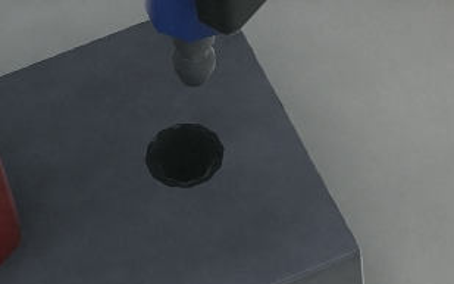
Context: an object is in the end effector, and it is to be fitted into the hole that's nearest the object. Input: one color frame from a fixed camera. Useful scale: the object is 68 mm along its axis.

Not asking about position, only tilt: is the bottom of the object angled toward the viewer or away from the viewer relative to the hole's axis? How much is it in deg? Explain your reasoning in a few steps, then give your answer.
If it were straight, the object would be seen about 38° from end-on
It's seen about 44° from end-on
Its tail end leans 44 - 38 = 6° away from the viewer, so its bottom points toward the viewer
Answer: Toward, 6 degrees

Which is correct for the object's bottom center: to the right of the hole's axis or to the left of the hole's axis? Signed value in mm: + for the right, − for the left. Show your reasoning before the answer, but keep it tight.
Bottom at (194, 78), hole at (184, 155)
Gap along the axis ≈ 18.0 mm
Pushed straight in, it lands at (204, 135)
Its miss has a component of 22.9 px to the right
Scale that way ≈ 5.17 px/mm
Offset = 22.9 / 5.17 = 4.4 mm
Answer: 4.4

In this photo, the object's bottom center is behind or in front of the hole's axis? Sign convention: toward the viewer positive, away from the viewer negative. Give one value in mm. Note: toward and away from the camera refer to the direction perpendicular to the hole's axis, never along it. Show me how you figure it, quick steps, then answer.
Bottom at (194, 78), hole at (184, 155)
Gap along the axis ≈ 18.0 mm
Pushed straight in, it lands at (204, 135)
Its miss has a component of 16.5 px away from the viewer
Scale that way ≈ 4.2 px/mm
Offset = 16.5 / 4.2 = 3.9 mm
Answer: -3.9

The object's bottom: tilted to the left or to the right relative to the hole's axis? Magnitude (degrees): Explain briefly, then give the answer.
Bottom at (194, 78)
10 mm back along its center line: (193, 40)
If it were straight, that would be at (188, 45)
The difference has a component of 5.7 px to the right
At about 5.47 px/mm, that's 5.7 / 5.47 = 1.0 mm
Its tail end leans asin(1.0 / 10) = 6° that way, so its bottom points to the left
Answer: Left, 6 degrees
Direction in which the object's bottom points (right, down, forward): [0.00, 0.62, 0.79]
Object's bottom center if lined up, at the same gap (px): (173, 99)
